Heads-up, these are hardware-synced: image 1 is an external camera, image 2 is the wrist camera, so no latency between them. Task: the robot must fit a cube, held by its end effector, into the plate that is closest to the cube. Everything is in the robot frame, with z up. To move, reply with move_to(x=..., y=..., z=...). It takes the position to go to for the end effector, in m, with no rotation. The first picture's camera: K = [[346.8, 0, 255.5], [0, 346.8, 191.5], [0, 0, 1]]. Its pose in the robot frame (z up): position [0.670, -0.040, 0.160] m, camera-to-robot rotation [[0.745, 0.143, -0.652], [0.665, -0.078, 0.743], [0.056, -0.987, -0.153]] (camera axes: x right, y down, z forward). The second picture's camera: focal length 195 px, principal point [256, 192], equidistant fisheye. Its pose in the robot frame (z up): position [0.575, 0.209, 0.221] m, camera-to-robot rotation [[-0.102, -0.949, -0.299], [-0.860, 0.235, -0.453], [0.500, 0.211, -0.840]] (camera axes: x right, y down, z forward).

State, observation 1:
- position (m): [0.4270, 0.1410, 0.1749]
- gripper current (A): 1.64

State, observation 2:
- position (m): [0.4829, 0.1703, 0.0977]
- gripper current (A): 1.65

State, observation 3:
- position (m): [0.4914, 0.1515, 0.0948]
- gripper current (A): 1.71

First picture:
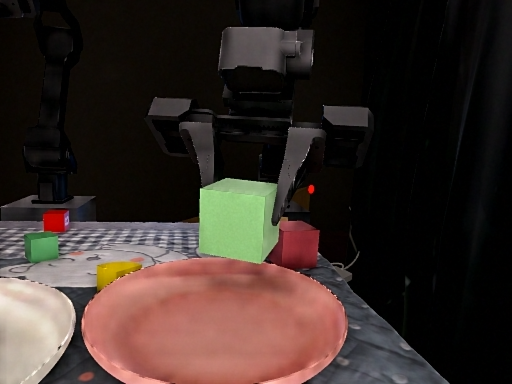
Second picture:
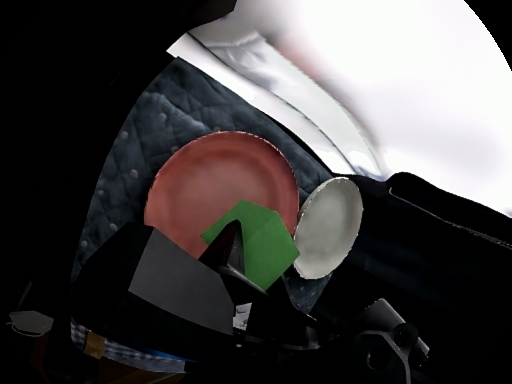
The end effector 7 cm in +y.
move_to(x=0.4914, y=0.2215, z=0.0948)

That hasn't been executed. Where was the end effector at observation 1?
[0.4270, 0.1410, 0.1749]
